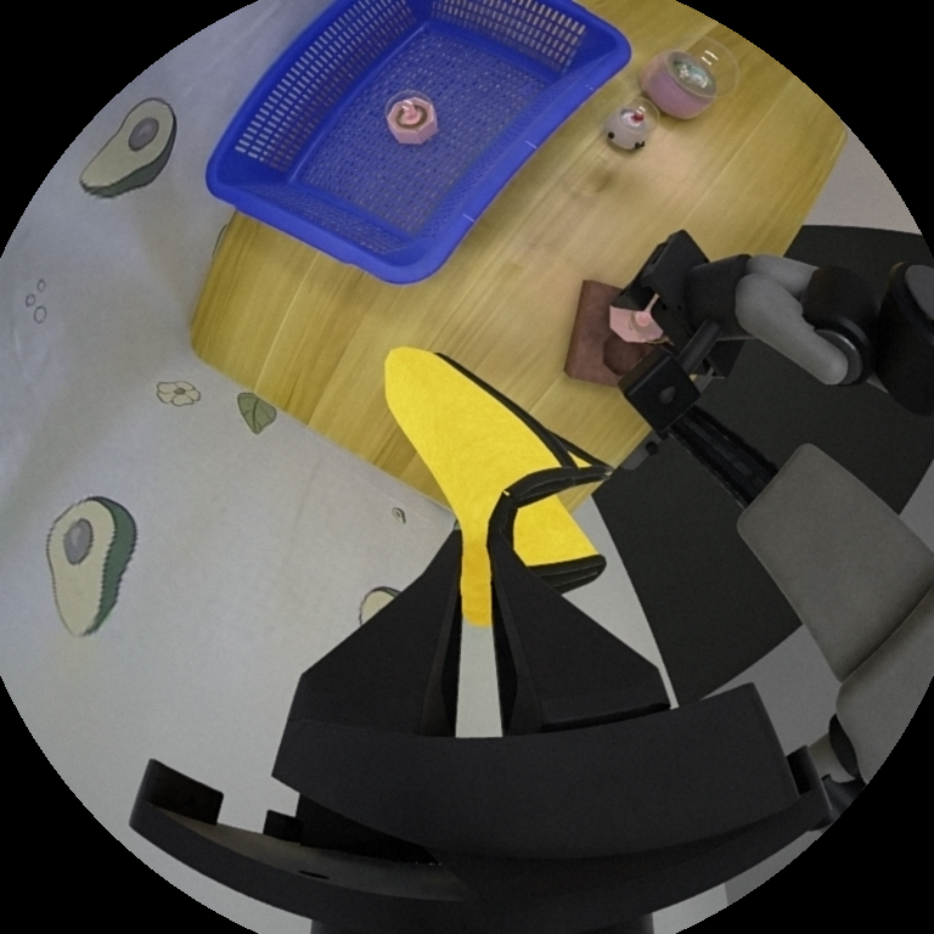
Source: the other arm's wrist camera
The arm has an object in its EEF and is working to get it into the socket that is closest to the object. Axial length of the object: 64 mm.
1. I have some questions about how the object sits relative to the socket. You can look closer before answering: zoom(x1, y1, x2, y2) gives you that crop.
zoom(500, 190, 690, 380)
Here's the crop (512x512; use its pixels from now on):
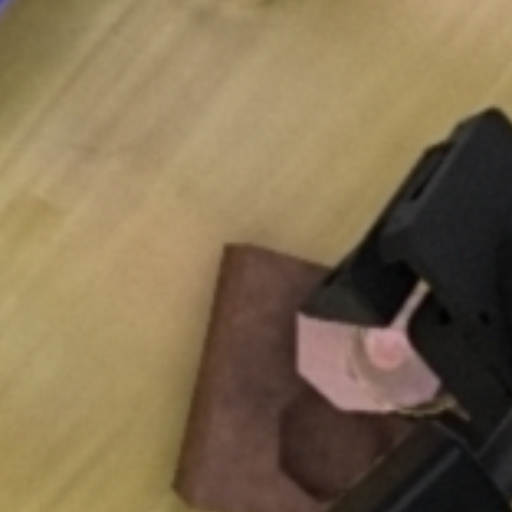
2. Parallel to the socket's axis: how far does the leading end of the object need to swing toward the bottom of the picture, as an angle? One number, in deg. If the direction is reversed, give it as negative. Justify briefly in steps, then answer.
Leading end at (351, 343)
30 mm back along its center line: (390, 348)
If it were straight, that would be at (387, 353)
The difference has a component of 6.1 px toward the top of the picture
At about 2.85 px/mm, that's 6.1 / 2.85 = 2.1 mm
Its back end leans asin(2.1 / 30) = 4° that way, so its leading end points toward the bottom of the picture
Answer: -4
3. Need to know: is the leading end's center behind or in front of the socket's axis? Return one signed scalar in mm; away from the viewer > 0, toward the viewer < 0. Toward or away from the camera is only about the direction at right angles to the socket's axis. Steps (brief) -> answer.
Leading end at (351, 343), socket at (336, 439)
Gap along the axis ≈ 15.8 mm
Pushed straight in, it lands at (334, 339)
Its miss has a component of 33.4 px toward the viewer
Scale that way ≈ 2.35 px/mm
Offset = 33.4 / 2.35 = 14.2 mm
Answer: -14.2
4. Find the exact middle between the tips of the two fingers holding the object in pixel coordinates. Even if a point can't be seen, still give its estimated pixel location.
(354, 349)
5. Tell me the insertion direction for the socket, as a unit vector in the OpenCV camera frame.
[0.01, -0.49, 0.87]
